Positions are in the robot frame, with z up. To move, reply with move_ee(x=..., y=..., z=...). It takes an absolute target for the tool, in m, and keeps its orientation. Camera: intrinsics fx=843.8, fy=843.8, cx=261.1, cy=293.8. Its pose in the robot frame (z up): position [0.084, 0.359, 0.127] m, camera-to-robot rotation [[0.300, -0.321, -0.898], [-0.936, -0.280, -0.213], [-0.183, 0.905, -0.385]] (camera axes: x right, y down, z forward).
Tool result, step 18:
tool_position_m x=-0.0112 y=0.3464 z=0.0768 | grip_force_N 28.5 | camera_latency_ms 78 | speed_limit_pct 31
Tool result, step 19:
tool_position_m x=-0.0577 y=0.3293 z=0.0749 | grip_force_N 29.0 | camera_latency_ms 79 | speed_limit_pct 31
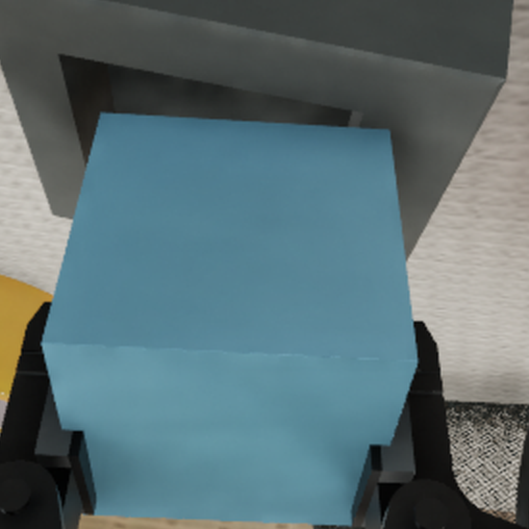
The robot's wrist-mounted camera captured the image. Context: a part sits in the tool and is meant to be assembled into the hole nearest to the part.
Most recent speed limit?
31%
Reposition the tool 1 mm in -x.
move_ee(x=-0.0587, y=0.3293, z=0.0749)
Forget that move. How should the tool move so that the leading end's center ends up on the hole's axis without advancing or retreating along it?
move_ee(x=-0.0605, y=0.3376, z=0.0749)
